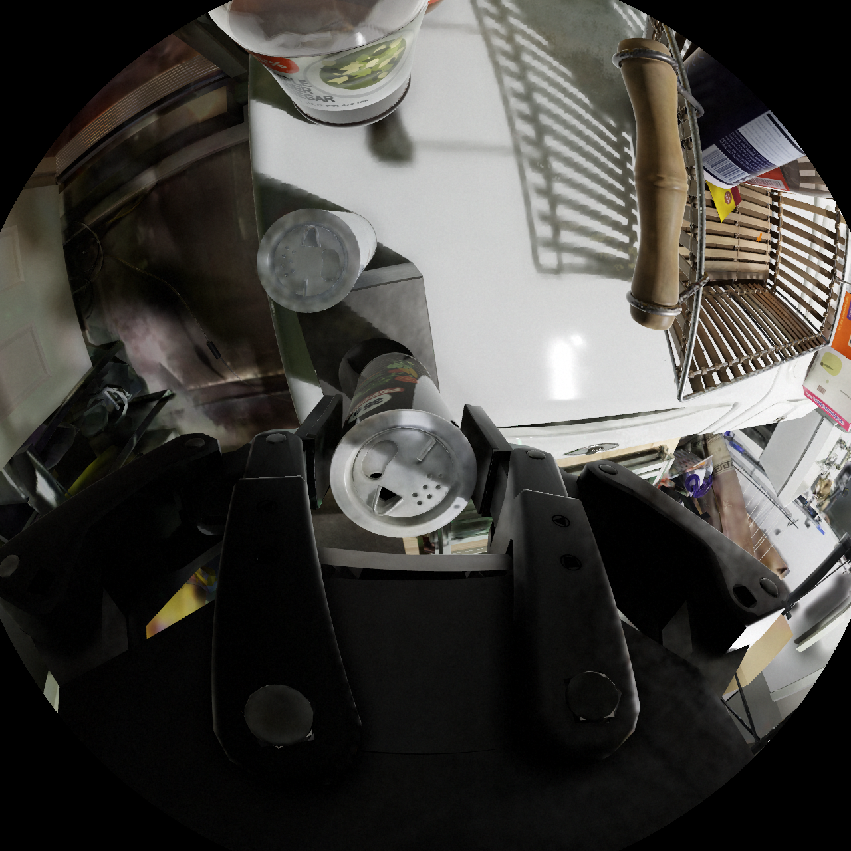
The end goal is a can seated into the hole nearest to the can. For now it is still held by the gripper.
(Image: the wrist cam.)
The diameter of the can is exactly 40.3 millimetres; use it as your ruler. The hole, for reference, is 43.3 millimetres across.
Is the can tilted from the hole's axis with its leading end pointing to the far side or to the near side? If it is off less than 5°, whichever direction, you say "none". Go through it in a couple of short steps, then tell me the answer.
Leading end at [394, 390]
50 mm back along its center line: [398, 424]
If it were straight, that would be at [400, 451]
The difference has a component of 24.5 px to the near side
At about 2.0 px/mm, that's 24.5 / 2.0 = 12.2 mm
Its back end leans asin(12.2 / 50) = 14° that way, so its leading end points to the far side
Answer: Far side
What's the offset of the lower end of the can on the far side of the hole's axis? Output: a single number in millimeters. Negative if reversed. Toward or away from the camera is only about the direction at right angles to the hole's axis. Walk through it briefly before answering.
Leading end at [394, 390], hole at [378, 375]
Gap along the axis ≈ 6.1 mm
Pushed straight in, it lands at [394, 384]
Its miss has a component of 9.4 px to the far side
Scale that way ≈ 1.63 px/mm
Offset = 9.4 / 1.63 = 5.8 mm
Answer: 5.8
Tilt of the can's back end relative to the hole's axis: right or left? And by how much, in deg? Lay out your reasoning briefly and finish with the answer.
Leading end at [394, 390]
50 mm back along its center line: [398, 424]
If it were straight, that would be at [400, 451]
The difference has a component of 1.3 px left
At about 2.54 px/mm, that's 1.3 / 2.54 = 0.5 mm
Its back end leans asin(0.5 / 50) = 1° that way, so its leading end points right
Answer: Left, 1°
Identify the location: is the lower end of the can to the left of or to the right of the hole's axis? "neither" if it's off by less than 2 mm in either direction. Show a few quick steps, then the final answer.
Leading end at [394, 390], hole at [378, 375]
Gap along the axis ≈ 6.1 mm
Pushed straight in, it lands at [394, 384]
Its miss has a component of 15.2 px right
Scale that way ≈ 1.84 px/mm
Offset = 15.2 / 1.84 = 8.3 mm
Answer: Right
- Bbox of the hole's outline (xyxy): [338, 338, 418, 409]
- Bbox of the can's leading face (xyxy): [357, 352, 432, 425]
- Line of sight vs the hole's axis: 27°
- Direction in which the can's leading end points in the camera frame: [-0.11, -0.37, 0.92]
